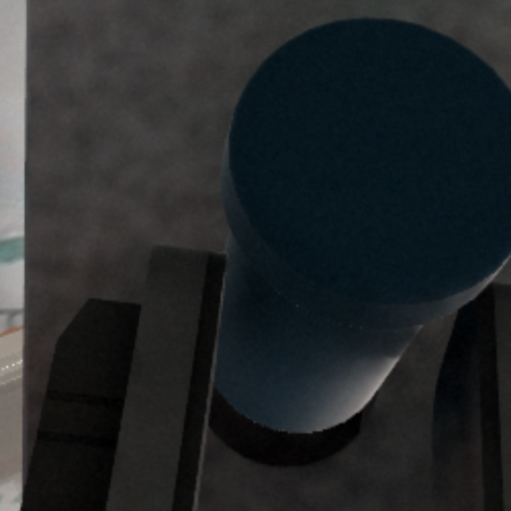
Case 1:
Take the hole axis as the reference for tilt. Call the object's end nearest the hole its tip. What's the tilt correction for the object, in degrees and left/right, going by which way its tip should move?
6° right
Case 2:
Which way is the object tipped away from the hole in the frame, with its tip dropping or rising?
dropping
